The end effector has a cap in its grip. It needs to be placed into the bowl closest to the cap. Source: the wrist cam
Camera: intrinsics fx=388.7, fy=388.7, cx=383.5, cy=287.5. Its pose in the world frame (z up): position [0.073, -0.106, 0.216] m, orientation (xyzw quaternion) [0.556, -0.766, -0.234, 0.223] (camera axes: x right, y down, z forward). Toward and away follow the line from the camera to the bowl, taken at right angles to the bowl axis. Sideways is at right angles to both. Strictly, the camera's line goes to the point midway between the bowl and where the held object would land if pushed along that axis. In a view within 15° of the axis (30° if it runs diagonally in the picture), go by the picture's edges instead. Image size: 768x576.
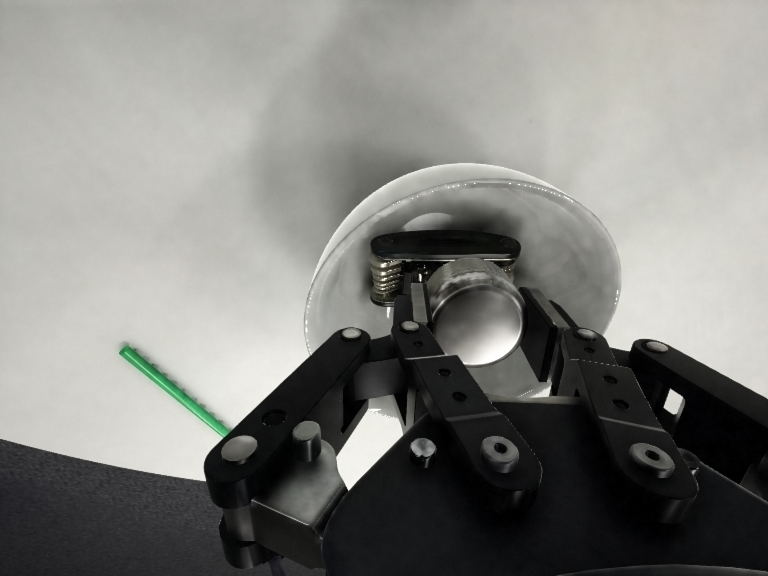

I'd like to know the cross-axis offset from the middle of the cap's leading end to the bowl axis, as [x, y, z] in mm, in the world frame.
[-24.5, 4.4, 0.0]
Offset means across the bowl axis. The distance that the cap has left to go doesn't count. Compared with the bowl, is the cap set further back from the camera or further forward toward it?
Further forward
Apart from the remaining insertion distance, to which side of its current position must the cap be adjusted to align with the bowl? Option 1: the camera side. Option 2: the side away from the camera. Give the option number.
2
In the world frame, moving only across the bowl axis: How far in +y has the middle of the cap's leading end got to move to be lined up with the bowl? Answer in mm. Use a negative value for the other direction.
4
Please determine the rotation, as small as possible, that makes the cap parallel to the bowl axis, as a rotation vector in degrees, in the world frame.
[2, -16, 0]
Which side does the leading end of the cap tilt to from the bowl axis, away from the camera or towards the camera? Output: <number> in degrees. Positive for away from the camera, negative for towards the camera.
15.8
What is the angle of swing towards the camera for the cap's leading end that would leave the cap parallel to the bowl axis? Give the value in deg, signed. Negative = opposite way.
15.8
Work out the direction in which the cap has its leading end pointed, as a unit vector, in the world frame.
[-0.27, -0.04, -0.96]
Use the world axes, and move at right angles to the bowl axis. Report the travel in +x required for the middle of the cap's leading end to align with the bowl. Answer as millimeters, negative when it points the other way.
-25
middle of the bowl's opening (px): (461, 328)
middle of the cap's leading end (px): (466, 299)
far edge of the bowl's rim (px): (492, 408)
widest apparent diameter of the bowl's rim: 311 px
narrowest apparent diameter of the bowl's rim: 221 px
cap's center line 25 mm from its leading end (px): (477, 326)
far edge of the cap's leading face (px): (479, 335)
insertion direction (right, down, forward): [-0.08, -0.61, 0.79]
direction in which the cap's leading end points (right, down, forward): [0.03, -0.39, 0.92]
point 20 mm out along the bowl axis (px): (472, 359)
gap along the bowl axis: 7 mm
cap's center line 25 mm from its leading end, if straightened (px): (482, 339)
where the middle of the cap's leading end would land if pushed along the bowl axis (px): (462, 289)
